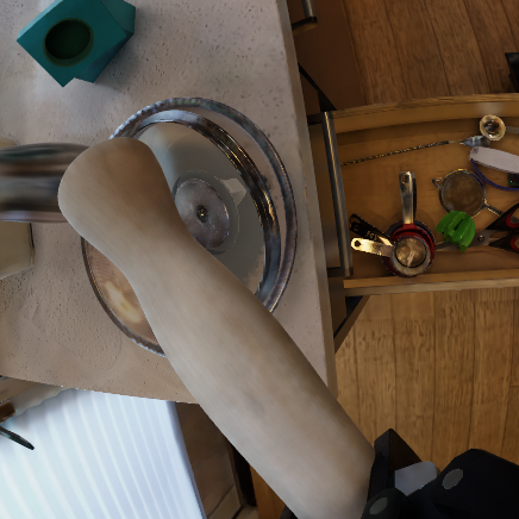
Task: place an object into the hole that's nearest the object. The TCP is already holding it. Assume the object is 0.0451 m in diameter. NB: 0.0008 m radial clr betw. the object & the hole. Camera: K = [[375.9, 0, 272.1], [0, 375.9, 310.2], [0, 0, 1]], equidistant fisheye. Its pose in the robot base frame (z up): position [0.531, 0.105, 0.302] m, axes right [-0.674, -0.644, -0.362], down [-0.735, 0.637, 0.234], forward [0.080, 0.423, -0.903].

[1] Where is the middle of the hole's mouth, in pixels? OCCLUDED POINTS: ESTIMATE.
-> [68, 42]
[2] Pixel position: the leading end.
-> [105, 179]
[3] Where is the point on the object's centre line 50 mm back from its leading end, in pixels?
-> [163, 263]
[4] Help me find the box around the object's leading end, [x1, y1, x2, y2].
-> [57, 135, 149, 218]
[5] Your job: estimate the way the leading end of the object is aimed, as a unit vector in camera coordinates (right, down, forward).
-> [-0.62, -0.76, 0.21]
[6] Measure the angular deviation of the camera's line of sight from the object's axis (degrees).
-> 46 degrees
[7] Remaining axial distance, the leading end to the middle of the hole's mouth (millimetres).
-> Unclear from nearly end-on: roughly 227 to 268 mm. A side view would help.
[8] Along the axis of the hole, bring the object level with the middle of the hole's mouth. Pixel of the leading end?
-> [71, 43]
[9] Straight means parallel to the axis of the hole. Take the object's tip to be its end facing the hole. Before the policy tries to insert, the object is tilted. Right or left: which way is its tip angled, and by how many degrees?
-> Left, 11 degrees
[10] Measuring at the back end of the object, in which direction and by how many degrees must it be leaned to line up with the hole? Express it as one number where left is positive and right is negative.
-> +11°
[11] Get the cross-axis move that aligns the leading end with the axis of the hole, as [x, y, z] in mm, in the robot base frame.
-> [1.3, 0.4, 2.9]
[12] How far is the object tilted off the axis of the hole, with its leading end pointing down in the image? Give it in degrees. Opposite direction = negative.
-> -11
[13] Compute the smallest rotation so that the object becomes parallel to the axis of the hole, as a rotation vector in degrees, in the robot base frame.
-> [0, 16, 0]
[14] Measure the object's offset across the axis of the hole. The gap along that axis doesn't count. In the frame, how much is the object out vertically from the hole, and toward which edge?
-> 2.1 mm, toward the bottom edge
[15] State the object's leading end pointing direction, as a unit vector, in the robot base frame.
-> [0.99, 0.01, -0.15]
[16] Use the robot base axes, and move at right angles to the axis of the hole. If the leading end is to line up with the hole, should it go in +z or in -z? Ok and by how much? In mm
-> +z, 2.9 mm
